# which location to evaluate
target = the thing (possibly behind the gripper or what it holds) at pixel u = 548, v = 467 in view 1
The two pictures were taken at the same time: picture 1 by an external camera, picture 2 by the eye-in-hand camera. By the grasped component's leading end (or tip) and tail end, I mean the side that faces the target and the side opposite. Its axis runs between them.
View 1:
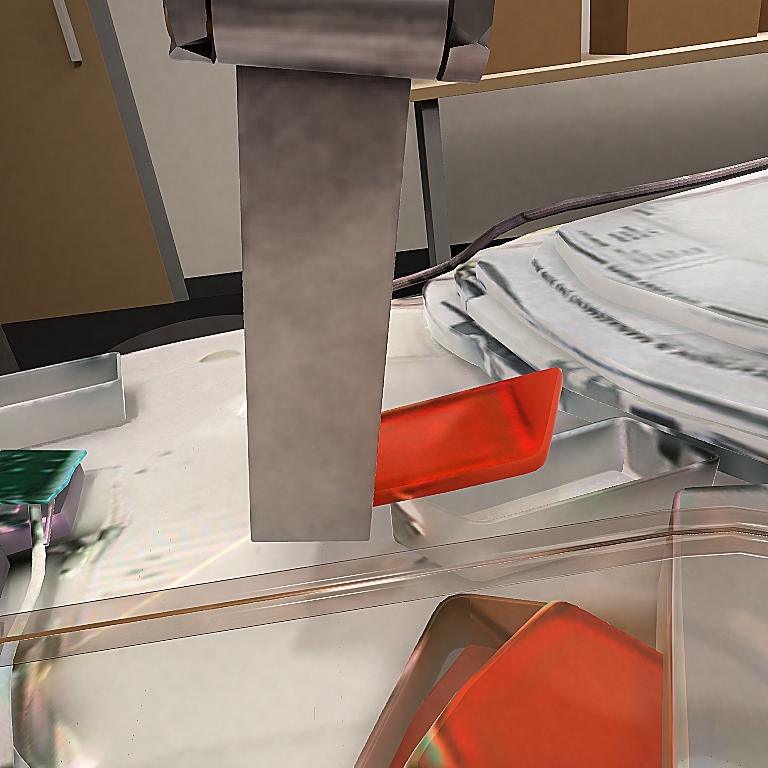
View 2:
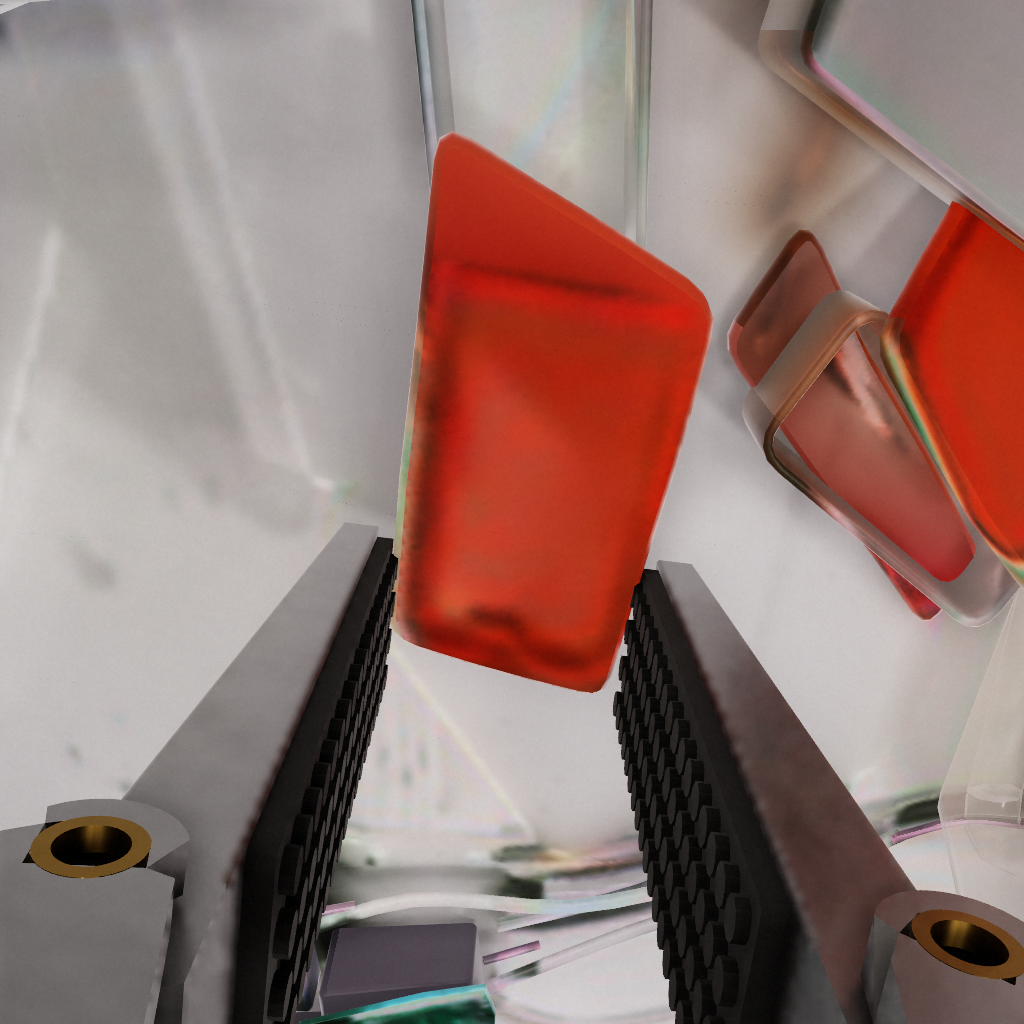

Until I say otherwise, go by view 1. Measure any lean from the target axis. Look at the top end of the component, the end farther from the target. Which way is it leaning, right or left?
Left
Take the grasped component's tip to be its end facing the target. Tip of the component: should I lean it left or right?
Left.
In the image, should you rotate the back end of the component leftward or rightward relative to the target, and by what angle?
Rightward, 6°
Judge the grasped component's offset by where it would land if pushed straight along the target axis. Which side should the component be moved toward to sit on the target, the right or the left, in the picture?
right
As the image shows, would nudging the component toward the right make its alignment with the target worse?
No
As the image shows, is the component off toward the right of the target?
No
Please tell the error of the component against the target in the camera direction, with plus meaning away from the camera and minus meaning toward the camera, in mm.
-10.1 mm
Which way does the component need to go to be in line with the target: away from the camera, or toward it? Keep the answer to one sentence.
It needs to go away from the camera.
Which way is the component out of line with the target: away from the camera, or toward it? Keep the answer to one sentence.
It is out of line toward the camera.
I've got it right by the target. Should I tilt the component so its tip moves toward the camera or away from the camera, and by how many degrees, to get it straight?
Tip toward the camera, 2°
